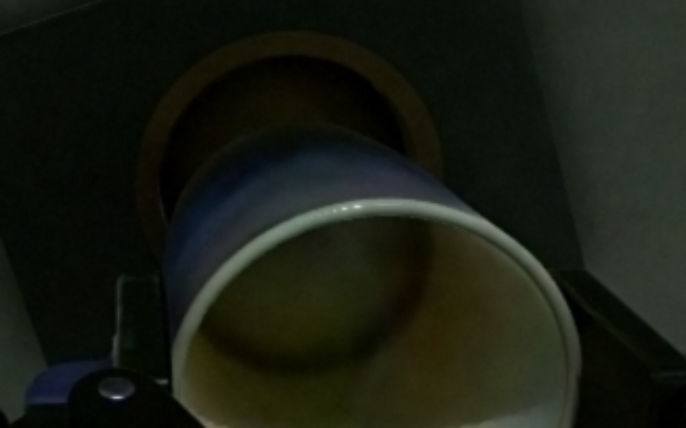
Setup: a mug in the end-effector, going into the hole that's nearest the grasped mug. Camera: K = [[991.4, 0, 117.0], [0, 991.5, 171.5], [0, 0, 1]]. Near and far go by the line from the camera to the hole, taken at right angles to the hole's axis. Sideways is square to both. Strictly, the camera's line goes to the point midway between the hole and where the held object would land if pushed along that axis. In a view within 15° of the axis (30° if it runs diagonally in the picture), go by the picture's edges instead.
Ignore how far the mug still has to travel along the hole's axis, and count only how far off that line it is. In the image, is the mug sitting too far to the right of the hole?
No
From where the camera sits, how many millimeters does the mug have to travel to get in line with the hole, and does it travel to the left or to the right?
5 mm, to the right
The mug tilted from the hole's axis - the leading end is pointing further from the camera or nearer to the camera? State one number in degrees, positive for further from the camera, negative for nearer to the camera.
-4.7
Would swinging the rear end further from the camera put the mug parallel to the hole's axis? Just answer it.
No
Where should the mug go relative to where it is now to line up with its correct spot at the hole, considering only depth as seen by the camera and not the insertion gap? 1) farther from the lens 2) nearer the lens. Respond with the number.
2
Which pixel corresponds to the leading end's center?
(295, 244)
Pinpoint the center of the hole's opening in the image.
(288, 185)
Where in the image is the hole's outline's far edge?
(347, 293)
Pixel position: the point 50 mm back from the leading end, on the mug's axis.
(348, 350)
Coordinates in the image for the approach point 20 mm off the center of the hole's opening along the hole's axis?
(300, 205)
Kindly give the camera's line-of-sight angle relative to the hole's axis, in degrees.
14.6°
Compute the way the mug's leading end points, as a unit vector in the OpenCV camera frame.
[0.00, -0.28, 0.96]
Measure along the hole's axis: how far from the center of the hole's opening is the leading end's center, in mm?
Can't tell exactly when looking along the axis: roughly 19 to 44 mm. A side view would help.
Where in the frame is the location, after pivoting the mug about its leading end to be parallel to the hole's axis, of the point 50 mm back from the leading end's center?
(337, 329)
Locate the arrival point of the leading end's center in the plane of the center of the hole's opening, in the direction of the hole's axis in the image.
(279, 211)
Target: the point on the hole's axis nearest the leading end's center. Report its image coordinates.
(305, 213)
